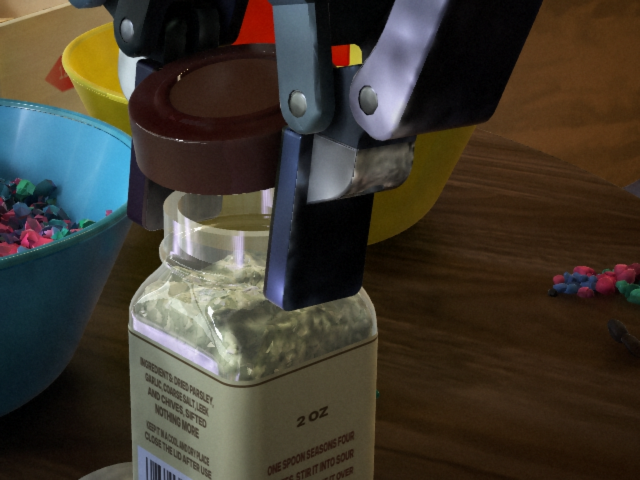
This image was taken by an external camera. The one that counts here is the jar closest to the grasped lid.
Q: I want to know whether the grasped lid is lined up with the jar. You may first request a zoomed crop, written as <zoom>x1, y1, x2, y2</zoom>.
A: <zoom>70, 20, 390, 340</zoom>
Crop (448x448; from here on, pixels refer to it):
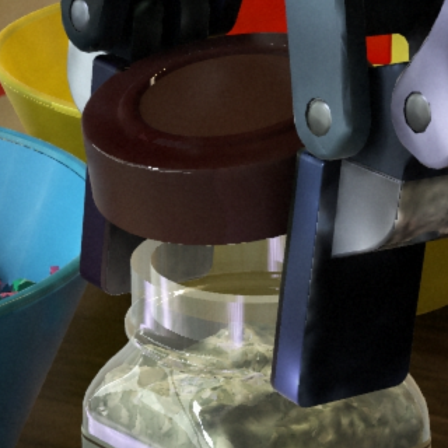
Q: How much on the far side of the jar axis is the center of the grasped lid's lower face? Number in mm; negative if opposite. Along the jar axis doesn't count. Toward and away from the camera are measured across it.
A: 0
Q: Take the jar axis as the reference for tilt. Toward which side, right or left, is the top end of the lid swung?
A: left
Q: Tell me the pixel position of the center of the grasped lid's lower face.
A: (241, 170)
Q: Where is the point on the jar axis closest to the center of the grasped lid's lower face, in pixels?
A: (255, 170)
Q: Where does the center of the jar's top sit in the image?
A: (256, 257)
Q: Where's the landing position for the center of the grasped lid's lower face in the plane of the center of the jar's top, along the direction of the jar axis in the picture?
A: (242, 257)
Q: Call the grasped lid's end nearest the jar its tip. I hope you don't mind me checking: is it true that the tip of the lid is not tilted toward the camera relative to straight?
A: Yes
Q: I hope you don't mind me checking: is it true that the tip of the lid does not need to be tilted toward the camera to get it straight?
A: No
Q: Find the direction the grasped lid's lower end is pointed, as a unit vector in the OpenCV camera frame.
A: [0.12, 0.84, 0.52]
